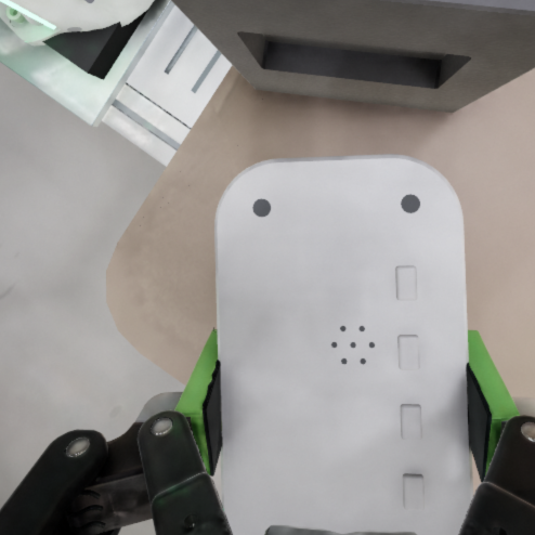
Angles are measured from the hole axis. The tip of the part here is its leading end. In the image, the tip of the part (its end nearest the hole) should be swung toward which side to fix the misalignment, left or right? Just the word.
right
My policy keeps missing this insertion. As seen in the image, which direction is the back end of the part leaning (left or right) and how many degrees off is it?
Right, 9 degrees
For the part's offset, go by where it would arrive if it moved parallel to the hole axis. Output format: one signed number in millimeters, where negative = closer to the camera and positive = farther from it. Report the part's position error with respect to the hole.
-4.1
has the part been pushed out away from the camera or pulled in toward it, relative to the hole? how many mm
pulled in toward the camera, 4.1 mm
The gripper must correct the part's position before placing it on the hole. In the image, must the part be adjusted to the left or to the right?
To the right
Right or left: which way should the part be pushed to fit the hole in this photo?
It should be pushed to the right.
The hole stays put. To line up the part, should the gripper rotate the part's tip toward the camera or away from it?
Rotate the tip 3° toward the camera.
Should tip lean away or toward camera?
toward
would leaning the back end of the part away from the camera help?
yes
